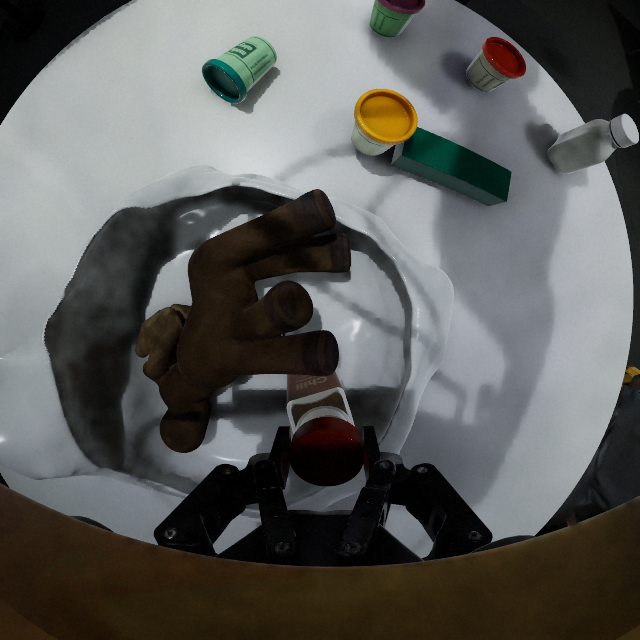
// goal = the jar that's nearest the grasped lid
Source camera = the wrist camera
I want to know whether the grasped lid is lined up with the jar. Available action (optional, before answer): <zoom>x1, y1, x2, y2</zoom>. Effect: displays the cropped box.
<zoom>260, 370, 390, 500</zoom>
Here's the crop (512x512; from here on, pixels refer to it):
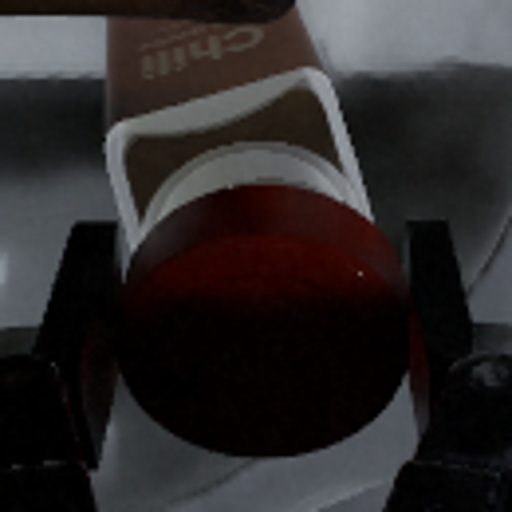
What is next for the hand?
Swing the grasped lid's rear end 8 degrees right and 3 degrees closer to the camera, pivoting on its leading end. Then slide it straight on.
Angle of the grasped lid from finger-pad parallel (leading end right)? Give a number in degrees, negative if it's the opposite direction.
0
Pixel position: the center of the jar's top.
(262, 282)
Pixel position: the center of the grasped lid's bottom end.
(265, 300)
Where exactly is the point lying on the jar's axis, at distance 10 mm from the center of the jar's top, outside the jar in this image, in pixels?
(269, 314)
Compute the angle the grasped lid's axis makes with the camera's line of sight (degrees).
36
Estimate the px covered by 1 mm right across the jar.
6.2
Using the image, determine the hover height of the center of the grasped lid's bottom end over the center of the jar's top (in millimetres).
5.9
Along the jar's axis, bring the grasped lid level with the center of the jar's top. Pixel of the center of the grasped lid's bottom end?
(261, 281)
